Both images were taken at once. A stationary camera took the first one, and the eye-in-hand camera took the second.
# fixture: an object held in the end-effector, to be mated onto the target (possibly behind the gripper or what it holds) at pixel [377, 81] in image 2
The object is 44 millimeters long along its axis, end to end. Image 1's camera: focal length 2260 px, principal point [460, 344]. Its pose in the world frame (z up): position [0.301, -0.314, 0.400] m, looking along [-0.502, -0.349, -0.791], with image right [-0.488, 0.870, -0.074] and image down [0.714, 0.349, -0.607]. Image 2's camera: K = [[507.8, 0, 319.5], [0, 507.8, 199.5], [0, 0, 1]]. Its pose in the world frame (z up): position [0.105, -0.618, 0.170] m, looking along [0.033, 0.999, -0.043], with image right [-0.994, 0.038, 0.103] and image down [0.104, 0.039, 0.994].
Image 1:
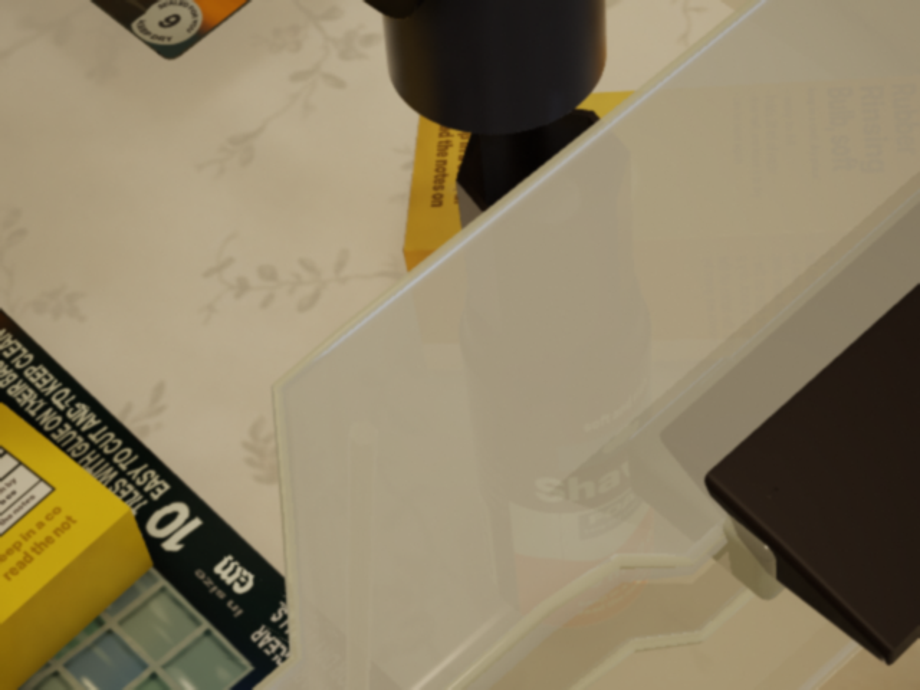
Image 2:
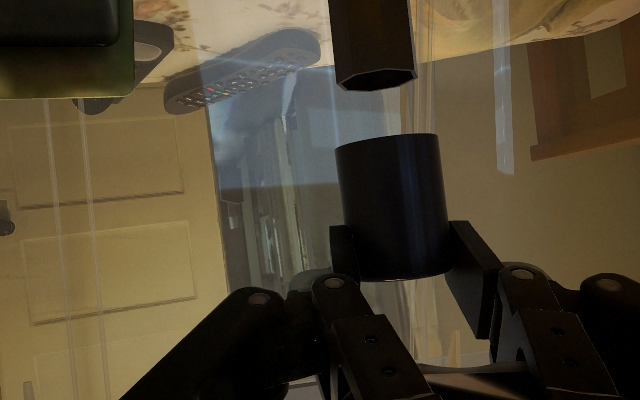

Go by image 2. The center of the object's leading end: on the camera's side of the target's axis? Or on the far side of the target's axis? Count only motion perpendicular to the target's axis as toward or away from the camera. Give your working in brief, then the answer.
Image 2: leading end at [385, 143], target at [377, 81]
Image 1: leading end at [496, 54], target at [542, 165]
Let g be the gap along the axis, d the offset away from image 2's camera, and s the offset to the right in image 2
s ≈ 0.3 mm
In image 2 it looks 20.5 mm out along the axis: 0.97 g + 0.26 d = 20.5
In image 1 it looks -6.0 mm across the axis (right is positive): 0.91 d + 0.42 s = -6.0
Solving: g = 22.9 mm, d = -6.7 mm
Answer: camera's side
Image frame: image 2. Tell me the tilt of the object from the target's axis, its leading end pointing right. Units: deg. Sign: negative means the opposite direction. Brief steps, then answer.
Leading end at [385, 143]
30 mm back along its center line: [396, 232]
If it were straight, that would be at [395, 233]
The difference has a component of 1.4 px right
At about 3.05 px/mm, that's 1.4 / 3.05 = 0.5 mm
Its rear end leans asin(0.5 / 30) = 1° that way, so its leading end points left
Answer: -1
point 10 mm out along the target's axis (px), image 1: [539, 123]
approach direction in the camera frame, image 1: [0.07, 0.61, 0.79]
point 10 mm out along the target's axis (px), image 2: [380, 109]
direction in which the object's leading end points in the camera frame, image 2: [-0.12, -0.99, 0.03]
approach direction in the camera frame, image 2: [-0.10, -0.99, 0.04]
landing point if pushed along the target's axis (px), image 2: [378, 75]
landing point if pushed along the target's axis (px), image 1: [505, 153]
